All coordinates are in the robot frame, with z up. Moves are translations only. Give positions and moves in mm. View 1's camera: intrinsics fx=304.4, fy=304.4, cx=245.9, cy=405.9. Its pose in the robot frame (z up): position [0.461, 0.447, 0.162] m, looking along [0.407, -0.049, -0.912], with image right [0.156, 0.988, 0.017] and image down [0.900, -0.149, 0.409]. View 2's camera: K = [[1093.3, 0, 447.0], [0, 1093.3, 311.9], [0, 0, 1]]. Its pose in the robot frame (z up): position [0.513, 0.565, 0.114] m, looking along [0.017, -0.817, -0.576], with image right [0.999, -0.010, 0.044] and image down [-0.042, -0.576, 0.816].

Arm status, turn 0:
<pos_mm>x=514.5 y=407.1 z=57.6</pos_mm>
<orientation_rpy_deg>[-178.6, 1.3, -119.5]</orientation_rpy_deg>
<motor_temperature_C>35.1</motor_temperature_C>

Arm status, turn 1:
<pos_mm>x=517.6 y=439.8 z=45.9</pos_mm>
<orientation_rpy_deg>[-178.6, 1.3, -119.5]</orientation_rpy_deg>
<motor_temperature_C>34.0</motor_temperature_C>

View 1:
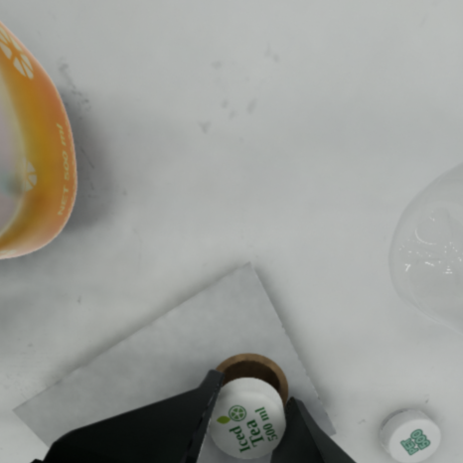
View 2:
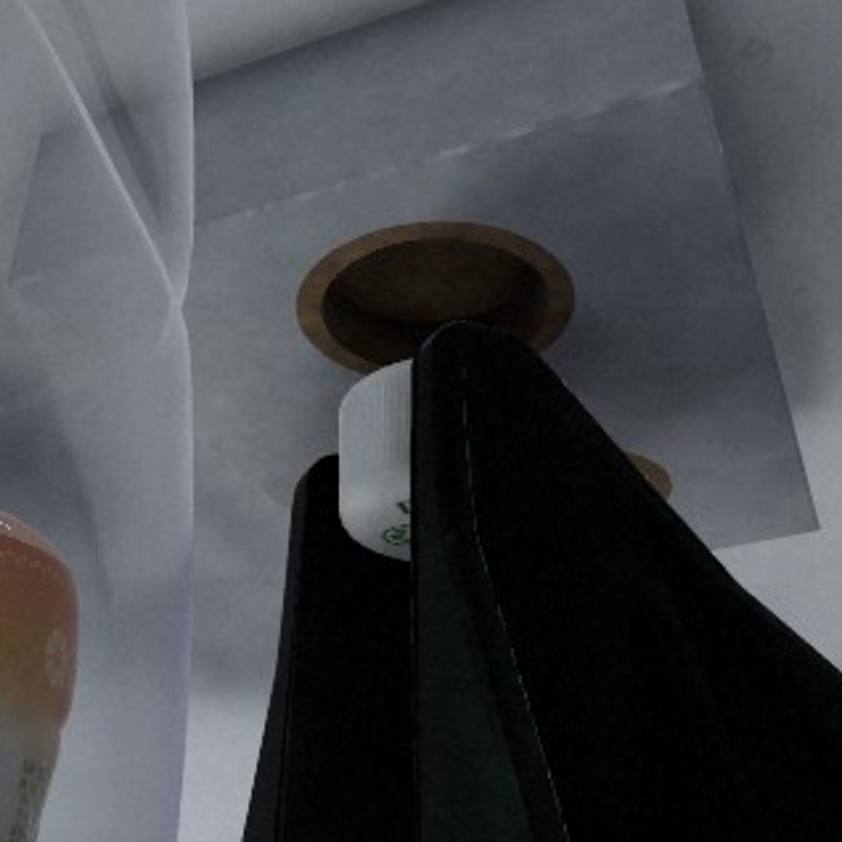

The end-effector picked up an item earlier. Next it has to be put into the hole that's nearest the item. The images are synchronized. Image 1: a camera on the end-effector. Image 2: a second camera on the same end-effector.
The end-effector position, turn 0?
x=514.5 y=407.1 z=57.6

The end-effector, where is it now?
x=517.6 y=439.8 z=45.9

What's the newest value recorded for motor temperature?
34.0 C
